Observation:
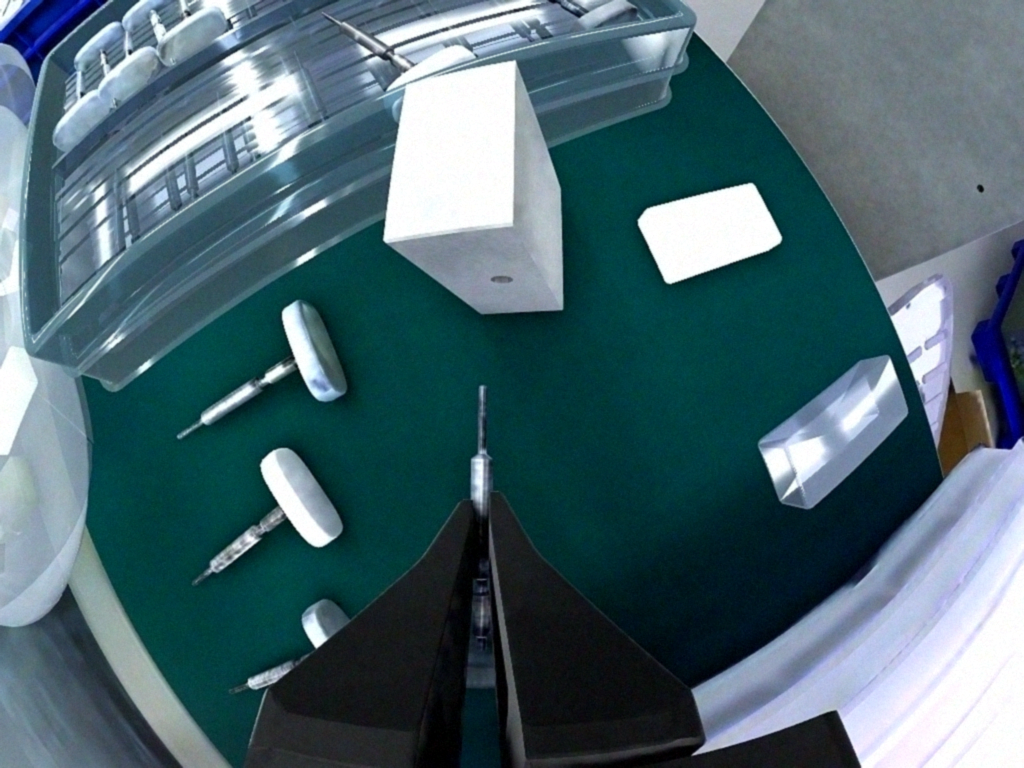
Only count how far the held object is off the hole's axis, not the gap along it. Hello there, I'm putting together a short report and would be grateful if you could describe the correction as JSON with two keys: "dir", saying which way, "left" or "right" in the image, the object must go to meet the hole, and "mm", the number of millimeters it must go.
{"dir": "right", "mm": 4}
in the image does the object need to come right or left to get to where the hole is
right
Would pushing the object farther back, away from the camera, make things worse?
No
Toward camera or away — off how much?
2 mm toward the camera.
